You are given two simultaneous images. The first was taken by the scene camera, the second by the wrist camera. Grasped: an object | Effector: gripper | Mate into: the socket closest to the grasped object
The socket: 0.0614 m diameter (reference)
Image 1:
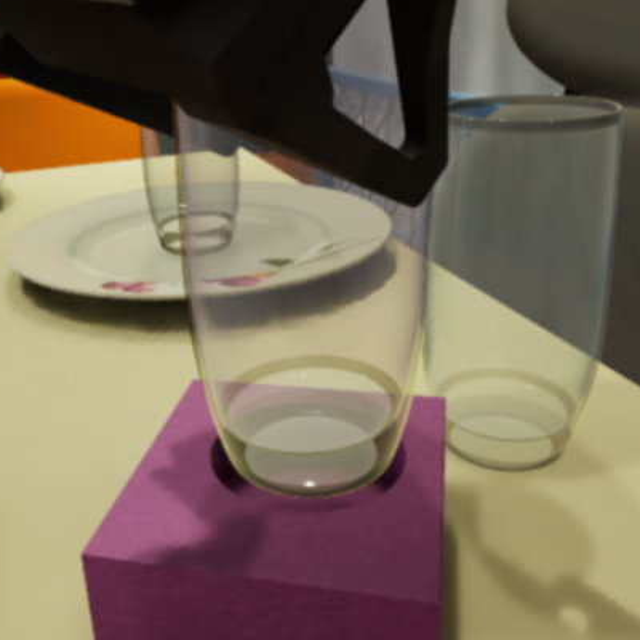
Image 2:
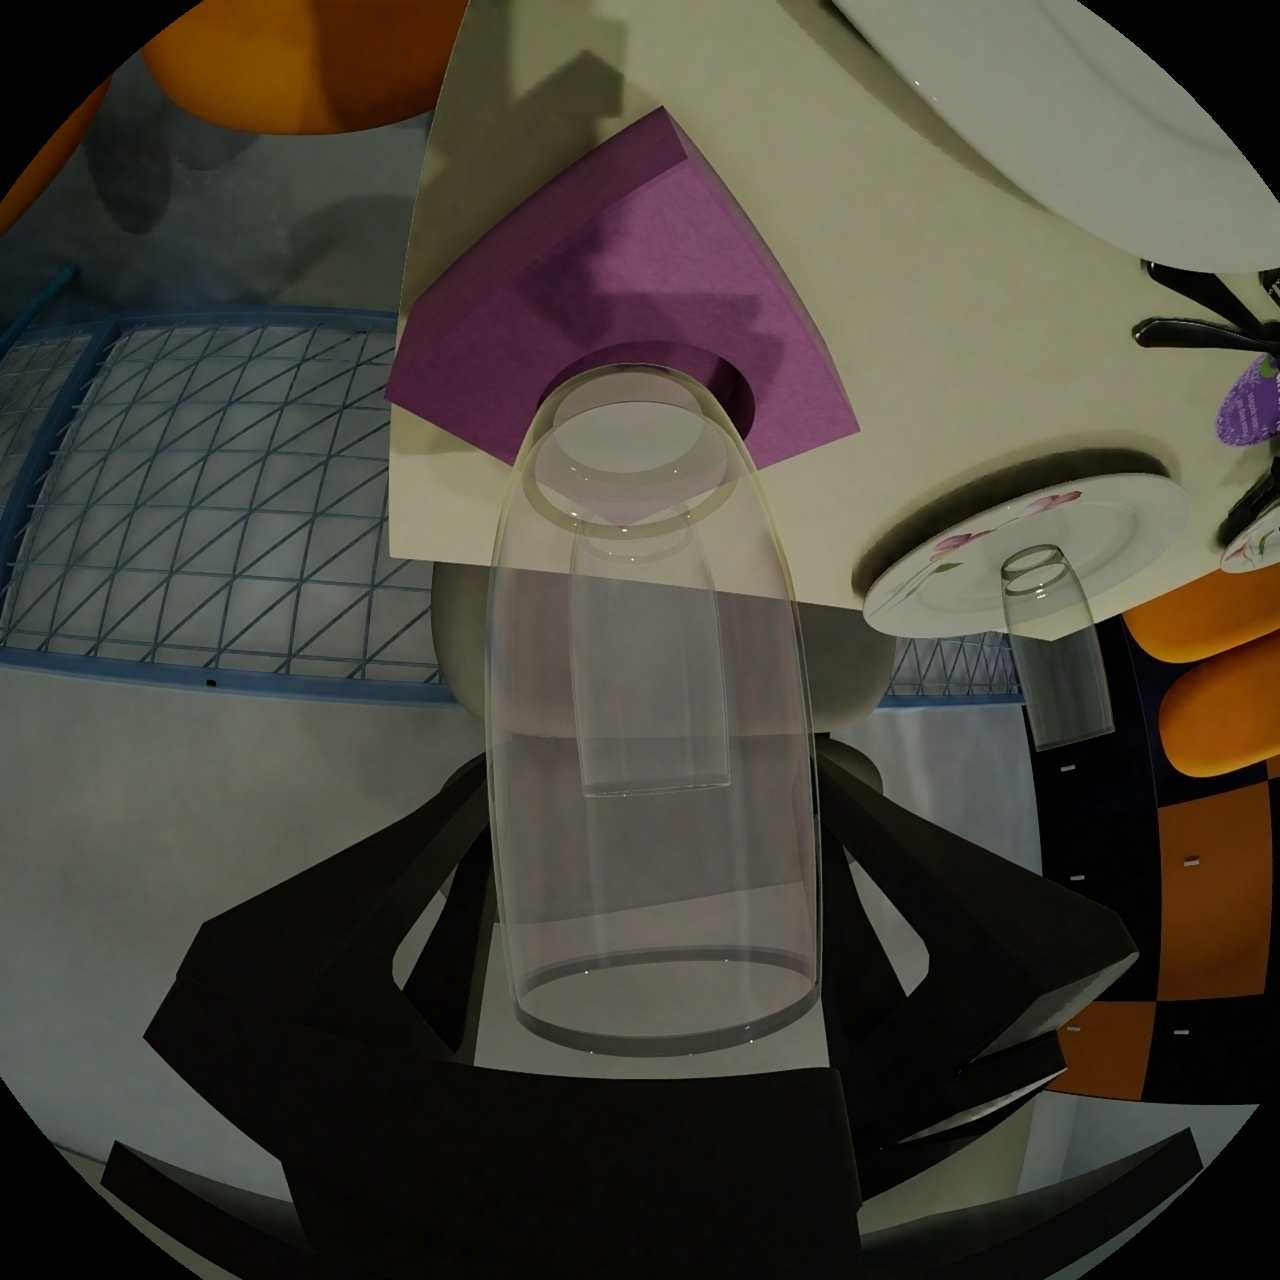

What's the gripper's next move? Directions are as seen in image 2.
Move the object 4.9 mm to the right and 3.5 mm further from the camera. Then guide it straight in.
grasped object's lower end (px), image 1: [310, 451]
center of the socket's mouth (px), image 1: [306, 451]
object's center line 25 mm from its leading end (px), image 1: [307, 379]
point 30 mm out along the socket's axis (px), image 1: [304, 366]
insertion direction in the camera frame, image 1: [0.06, 0.93, 0.36]
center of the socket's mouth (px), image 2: [645, 423]
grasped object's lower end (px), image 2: [628, 427]
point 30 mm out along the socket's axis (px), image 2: [655, 513]
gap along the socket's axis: 3.9 mm
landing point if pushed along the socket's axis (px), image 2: [627, 417]
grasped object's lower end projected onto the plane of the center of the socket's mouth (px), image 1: [310, 461]

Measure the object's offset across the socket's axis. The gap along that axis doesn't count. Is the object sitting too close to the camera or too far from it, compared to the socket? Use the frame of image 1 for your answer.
Too close
